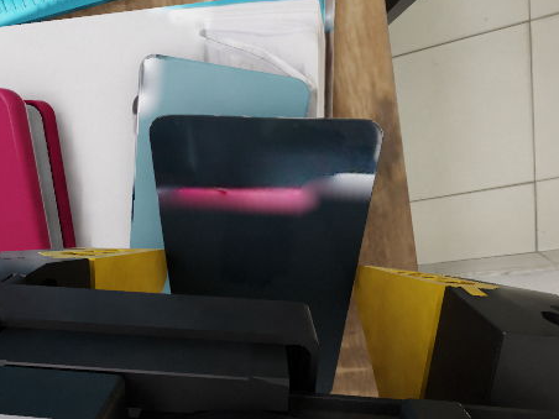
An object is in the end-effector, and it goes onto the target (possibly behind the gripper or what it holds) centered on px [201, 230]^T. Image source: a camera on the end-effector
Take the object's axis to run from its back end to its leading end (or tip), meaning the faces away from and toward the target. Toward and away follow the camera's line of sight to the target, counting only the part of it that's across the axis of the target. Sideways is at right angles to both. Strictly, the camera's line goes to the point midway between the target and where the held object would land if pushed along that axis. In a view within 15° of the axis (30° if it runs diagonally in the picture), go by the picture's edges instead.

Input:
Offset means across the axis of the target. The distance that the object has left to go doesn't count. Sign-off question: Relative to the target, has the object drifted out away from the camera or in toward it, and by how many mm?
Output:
Out away from the camera, 2 mm
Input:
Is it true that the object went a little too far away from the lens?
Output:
Yes
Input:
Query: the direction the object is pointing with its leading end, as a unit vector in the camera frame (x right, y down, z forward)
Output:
[0.06, -0.41, 0.91]
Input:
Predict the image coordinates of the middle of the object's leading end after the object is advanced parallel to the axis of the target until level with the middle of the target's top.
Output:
(263, 265)
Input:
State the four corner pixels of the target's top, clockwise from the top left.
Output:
(138, 50), (314, 80), (250, 371), (122, 335)
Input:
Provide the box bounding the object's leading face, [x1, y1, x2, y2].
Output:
[147, 112, 385, 393]
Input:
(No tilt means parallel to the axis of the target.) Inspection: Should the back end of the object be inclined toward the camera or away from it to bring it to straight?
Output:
The back end should be inclined 6° toward the camera.
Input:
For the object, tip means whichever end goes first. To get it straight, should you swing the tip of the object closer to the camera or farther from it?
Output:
farther
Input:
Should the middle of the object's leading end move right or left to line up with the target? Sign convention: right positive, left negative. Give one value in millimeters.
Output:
-36
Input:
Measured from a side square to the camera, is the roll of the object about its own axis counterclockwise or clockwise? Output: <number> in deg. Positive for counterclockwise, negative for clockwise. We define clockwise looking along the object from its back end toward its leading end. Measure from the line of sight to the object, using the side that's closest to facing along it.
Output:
1
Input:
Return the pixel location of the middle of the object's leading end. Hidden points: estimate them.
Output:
(259, 284)
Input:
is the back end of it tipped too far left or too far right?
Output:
right
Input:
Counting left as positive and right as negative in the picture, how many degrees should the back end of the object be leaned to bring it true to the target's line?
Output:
9°
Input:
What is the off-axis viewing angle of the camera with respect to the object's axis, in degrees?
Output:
44°
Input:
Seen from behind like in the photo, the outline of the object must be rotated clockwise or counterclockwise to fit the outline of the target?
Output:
clockwise
